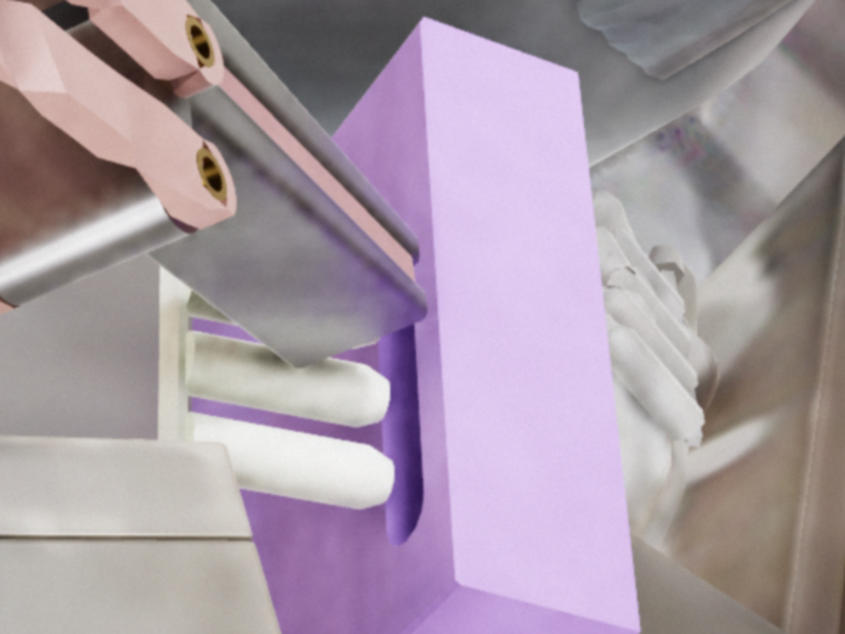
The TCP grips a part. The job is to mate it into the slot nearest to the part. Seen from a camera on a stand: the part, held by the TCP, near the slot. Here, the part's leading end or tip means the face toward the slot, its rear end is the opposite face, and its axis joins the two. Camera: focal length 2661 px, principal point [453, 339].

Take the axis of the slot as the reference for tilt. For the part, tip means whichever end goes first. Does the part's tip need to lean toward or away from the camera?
It needs to lean away from the camera.

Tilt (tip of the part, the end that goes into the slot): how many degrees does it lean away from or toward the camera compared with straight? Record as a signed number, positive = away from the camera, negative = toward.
-4°

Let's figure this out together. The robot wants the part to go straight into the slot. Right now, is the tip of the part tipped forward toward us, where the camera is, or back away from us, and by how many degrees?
Forward toward us, 4 degrees.

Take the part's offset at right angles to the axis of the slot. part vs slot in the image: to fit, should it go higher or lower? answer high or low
low

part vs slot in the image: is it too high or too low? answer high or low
high

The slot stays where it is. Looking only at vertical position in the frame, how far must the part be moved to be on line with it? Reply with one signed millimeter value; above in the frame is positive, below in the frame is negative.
-3 mm

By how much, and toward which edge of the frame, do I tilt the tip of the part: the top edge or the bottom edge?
5° toward the bottom edge

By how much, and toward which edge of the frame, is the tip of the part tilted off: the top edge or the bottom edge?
5° toward the top edge

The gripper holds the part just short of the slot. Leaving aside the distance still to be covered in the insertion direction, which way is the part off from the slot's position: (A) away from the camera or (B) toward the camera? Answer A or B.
A

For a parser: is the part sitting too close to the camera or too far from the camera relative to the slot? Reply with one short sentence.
It is too far from the camera.

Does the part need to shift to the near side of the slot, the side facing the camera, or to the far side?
near

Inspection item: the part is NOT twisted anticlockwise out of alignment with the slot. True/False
True

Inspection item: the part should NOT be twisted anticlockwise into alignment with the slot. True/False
False

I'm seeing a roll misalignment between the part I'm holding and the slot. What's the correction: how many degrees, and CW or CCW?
2° CCW
